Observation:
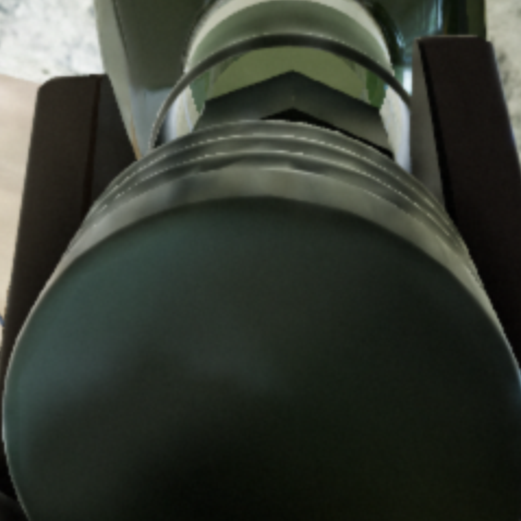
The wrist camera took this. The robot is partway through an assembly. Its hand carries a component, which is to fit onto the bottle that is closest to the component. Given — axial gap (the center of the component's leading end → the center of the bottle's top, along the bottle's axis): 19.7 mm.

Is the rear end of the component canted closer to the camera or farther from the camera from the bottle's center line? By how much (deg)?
Closer, 3°
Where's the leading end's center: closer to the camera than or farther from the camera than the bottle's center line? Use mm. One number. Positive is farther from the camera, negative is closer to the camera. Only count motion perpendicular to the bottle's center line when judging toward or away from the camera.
-2.7
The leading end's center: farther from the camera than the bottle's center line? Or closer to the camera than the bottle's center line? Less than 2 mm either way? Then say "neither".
Closer
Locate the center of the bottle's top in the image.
[286, 236]
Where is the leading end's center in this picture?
[266, 314]
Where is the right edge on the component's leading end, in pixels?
[478, 326]
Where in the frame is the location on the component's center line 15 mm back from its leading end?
[259, 432]
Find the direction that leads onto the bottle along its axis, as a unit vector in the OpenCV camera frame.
[0.12, -0.27, 0.96]
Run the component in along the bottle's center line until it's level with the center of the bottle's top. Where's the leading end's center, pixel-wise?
[270, 209]
